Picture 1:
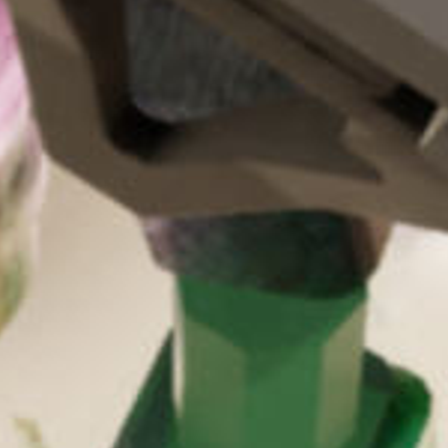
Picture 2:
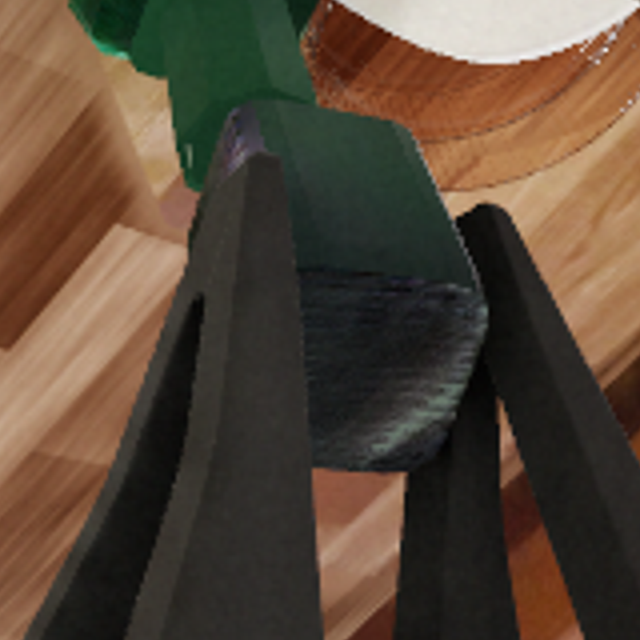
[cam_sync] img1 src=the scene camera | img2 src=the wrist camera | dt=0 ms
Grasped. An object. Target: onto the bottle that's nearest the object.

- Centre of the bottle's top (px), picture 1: (271, 273)
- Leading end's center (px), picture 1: (287, 184)
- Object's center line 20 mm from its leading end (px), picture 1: (253, 75)
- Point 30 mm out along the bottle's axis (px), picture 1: (280, 105)
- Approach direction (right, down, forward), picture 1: [-0.07, 0.59, 0.81]
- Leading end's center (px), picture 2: (304, 197)
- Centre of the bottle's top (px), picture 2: (252, 147)
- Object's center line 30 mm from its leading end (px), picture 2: (351, 359)
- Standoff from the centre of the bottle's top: 9.4 mm
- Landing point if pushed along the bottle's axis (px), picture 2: (291, 148)
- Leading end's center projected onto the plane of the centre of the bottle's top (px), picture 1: (284, 234)

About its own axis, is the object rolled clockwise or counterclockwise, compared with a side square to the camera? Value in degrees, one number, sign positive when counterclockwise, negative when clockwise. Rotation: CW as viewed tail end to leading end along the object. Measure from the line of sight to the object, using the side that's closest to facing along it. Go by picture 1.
-33

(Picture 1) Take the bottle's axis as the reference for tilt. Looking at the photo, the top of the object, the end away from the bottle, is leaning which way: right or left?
left

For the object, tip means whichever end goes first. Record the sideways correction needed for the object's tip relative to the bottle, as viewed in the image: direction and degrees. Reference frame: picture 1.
Left, 13°

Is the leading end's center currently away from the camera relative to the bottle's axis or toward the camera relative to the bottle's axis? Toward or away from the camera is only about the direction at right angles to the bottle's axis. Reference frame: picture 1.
Away

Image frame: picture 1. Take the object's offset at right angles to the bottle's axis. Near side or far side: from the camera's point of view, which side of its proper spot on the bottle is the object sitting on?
Far side

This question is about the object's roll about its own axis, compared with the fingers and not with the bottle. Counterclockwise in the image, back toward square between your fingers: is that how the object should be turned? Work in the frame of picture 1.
No

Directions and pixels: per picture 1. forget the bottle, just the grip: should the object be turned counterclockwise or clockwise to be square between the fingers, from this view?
clockwise

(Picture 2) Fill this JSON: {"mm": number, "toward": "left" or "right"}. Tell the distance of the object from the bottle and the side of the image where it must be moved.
{"mm": 5.6, "toward": "left"}

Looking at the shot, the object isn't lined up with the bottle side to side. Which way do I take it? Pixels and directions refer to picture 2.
Left
